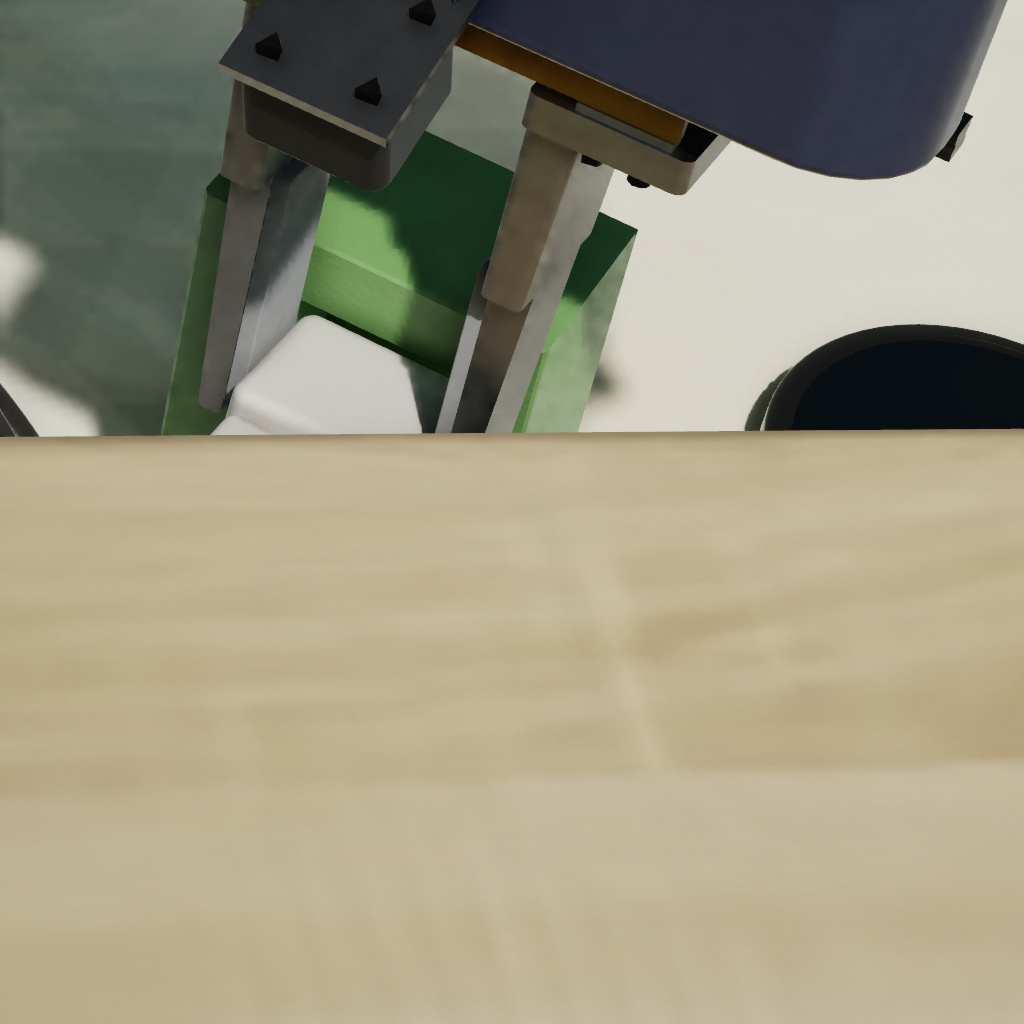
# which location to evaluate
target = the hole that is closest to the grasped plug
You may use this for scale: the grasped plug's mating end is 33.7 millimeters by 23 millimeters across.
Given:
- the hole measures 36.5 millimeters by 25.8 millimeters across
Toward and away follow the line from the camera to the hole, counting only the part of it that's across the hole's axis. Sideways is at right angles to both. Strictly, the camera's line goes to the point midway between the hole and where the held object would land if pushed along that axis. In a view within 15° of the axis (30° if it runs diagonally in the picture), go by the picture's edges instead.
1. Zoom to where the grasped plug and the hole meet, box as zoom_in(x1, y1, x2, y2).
zoom_in(220, 240, 640, 660)
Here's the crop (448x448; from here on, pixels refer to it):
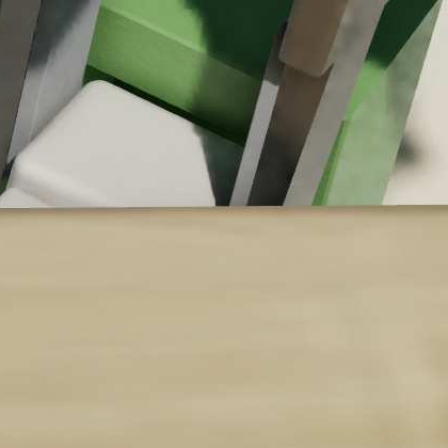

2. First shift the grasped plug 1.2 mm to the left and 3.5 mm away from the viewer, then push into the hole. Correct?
Not yet. Swing the grasped plug's tail end 6° away from the viewer, pivoting on its leading end. Then make that move, and guide it straight in.

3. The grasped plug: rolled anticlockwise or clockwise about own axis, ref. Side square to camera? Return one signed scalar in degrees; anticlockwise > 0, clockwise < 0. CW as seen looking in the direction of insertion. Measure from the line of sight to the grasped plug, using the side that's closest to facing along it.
19

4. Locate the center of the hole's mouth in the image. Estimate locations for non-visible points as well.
(163, 164)

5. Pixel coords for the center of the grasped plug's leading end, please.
(168, 168)

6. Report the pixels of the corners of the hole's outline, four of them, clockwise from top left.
(77, 59), (277, 154), (247, 266), (53, 173)

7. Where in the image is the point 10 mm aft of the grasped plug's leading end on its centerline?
(143, 198)

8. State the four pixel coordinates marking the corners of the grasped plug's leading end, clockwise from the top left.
(96, 71), (275, 157), (240, 264), (65, 179)

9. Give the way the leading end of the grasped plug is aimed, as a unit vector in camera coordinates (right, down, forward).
[0.38, -0.51, 0.77]

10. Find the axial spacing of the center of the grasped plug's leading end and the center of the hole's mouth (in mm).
3.5 mm

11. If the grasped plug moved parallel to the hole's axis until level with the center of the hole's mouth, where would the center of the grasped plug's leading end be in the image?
(178, 156)

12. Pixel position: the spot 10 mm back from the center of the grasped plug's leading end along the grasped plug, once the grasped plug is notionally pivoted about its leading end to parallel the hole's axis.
(141, 203)

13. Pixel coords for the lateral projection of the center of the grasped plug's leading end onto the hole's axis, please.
(153, 176)
